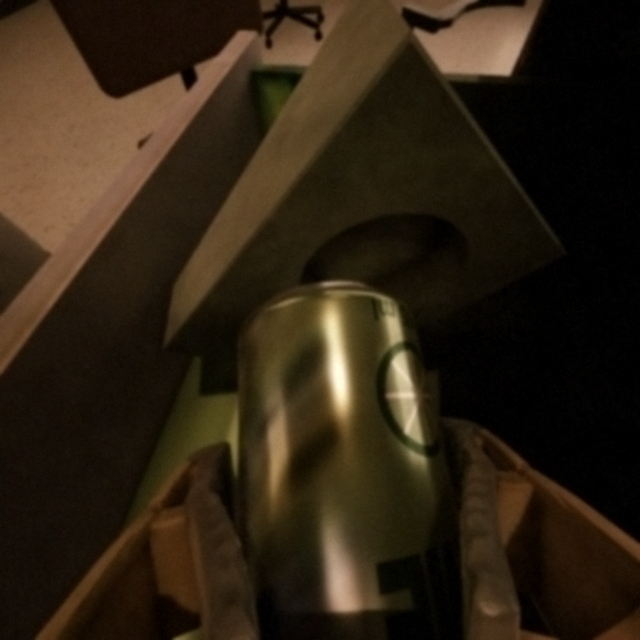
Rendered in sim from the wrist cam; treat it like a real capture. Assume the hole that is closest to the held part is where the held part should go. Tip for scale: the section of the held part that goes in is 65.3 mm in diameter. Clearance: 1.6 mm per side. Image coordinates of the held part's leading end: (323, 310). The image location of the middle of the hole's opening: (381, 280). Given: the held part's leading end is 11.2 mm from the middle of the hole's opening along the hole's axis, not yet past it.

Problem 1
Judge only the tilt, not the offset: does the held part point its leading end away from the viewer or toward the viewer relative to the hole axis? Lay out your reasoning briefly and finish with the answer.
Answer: If it were straight, the held part would be seen about 58° from end-on
It's seen about 67° from end-on
Its tail end leans 67 - 58 = 9° away from the viewer, so its leading end points toward the viewer
Answer: toward
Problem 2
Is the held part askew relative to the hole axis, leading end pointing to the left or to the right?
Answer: right
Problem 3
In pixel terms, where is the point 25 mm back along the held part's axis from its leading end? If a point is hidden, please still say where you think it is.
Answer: (330, 372)
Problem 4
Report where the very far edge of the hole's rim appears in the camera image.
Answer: (383, 319)
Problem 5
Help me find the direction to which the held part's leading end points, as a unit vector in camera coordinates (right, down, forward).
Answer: [-0.10, -0.93, 0.36]
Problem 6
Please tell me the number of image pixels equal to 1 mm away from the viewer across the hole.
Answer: 1.4
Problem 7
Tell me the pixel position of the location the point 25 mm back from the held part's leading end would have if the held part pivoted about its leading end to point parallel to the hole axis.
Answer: (331, 369)
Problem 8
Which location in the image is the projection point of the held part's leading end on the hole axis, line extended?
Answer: (387, 302)
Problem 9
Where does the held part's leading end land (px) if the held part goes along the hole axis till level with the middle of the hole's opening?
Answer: (320, 287)
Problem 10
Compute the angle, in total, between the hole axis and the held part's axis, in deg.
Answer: 9
